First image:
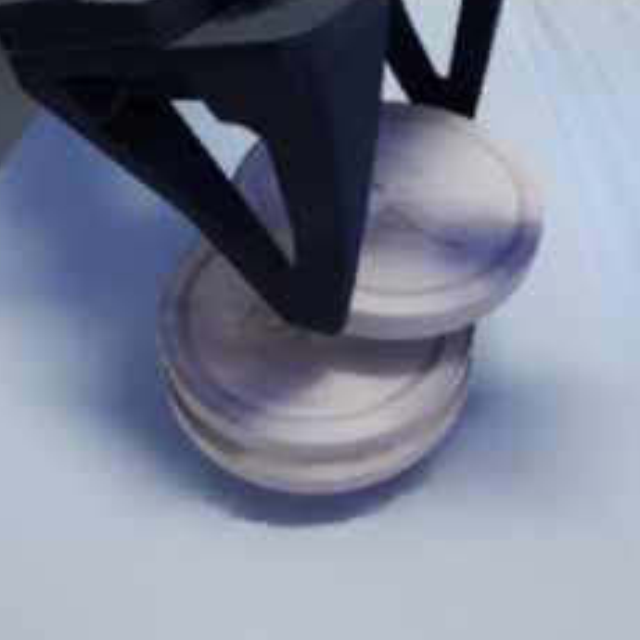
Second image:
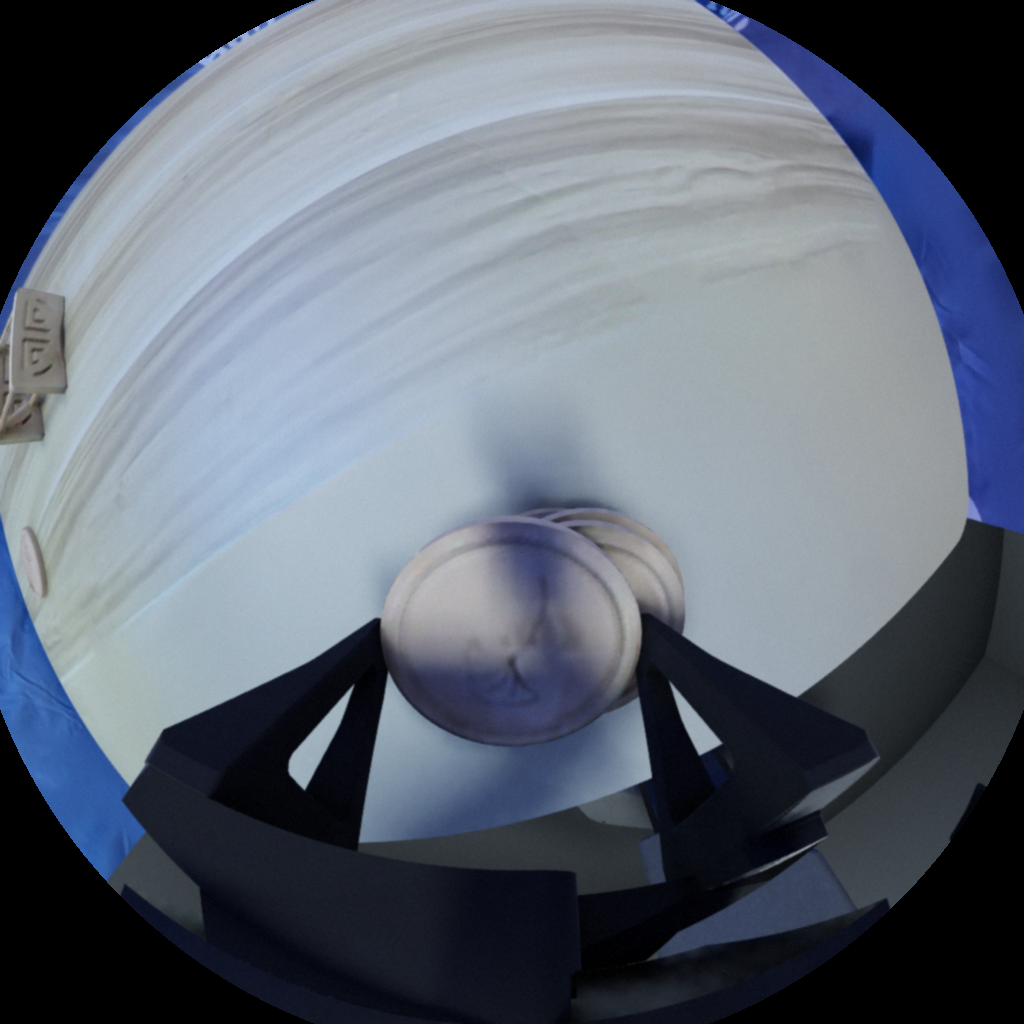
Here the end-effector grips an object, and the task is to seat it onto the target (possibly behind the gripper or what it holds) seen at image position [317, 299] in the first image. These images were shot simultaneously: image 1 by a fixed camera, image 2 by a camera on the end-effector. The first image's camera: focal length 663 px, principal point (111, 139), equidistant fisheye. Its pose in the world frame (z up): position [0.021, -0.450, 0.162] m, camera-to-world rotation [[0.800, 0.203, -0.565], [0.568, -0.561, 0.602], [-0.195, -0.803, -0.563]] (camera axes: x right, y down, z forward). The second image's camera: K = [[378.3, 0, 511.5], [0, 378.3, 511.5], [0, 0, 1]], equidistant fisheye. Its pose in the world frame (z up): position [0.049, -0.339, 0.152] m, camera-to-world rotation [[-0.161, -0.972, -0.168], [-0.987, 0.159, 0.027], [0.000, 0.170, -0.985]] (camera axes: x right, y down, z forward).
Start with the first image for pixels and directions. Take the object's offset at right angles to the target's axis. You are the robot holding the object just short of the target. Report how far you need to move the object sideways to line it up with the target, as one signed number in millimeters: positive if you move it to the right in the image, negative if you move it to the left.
-15 mm

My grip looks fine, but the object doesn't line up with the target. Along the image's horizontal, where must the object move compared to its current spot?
To the left of it.

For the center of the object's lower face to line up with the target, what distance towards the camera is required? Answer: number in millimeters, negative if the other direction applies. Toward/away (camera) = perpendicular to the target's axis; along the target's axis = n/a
20

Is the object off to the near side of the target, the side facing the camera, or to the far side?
far
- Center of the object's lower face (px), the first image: (385, 214)
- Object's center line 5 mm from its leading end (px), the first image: (387, 199)
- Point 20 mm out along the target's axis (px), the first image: (319, 241)
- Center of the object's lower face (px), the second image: (510, 639)
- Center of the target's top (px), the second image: (581, 635)
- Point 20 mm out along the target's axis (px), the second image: (592, 666)
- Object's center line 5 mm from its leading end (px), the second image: (510, 647)
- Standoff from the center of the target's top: 11 mm
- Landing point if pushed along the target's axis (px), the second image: (510, 624)
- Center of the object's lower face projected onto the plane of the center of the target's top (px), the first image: (382, 244)

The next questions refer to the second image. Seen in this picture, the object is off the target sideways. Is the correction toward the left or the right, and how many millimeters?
Toward the right, 23 mm

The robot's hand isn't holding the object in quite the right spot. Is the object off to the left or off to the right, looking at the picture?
It's off to the left.
